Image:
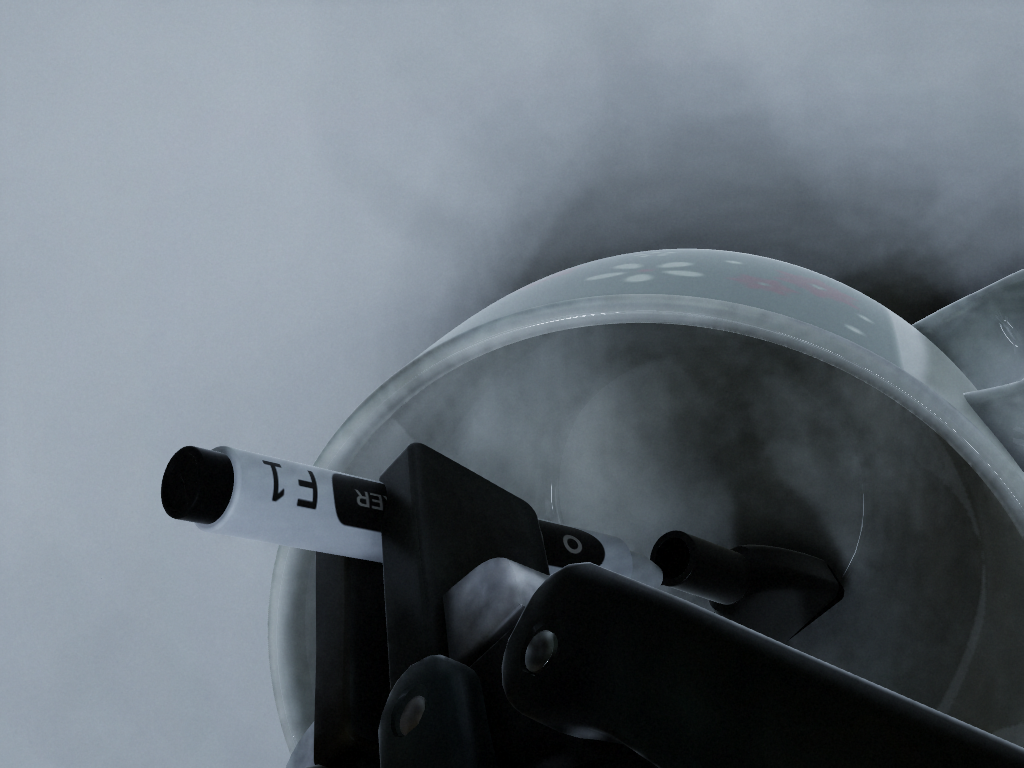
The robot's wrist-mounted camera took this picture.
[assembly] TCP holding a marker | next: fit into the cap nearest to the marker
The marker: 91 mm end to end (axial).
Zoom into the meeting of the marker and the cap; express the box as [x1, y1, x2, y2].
[450, 398, 820, 768]
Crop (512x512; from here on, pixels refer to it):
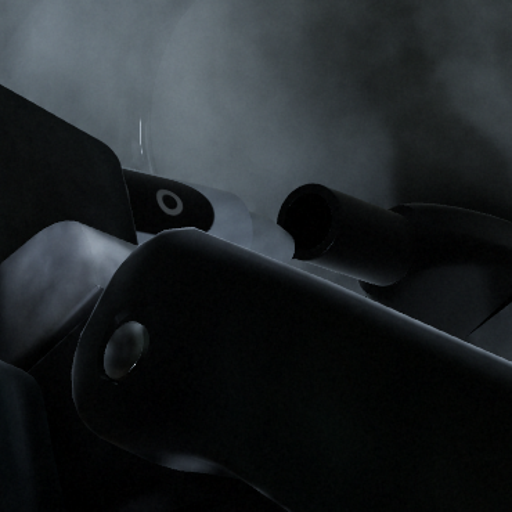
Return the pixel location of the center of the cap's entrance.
(307, 221)
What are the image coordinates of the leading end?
(301, 252)
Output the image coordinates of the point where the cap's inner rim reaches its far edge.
(285, 214)
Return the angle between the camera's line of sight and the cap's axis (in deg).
37
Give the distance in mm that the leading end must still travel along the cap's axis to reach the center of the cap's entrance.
15 mm
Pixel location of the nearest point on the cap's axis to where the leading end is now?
(235, 196)
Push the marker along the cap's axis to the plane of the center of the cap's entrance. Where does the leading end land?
(372, 275)
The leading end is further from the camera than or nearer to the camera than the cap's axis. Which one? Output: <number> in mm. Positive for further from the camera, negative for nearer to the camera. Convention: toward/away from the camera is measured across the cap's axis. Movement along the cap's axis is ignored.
-12
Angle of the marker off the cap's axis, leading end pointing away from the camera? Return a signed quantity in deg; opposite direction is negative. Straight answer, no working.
+1
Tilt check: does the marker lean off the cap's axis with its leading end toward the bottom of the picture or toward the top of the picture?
Up
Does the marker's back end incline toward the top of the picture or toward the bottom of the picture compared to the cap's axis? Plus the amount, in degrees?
4° down
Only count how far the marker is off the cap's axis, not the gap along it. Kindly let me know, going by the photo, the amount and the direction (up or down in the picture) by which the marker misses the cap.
Down, 4 mm
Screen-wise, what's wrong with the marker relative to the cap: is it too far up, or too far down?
It's too far down on the screen.
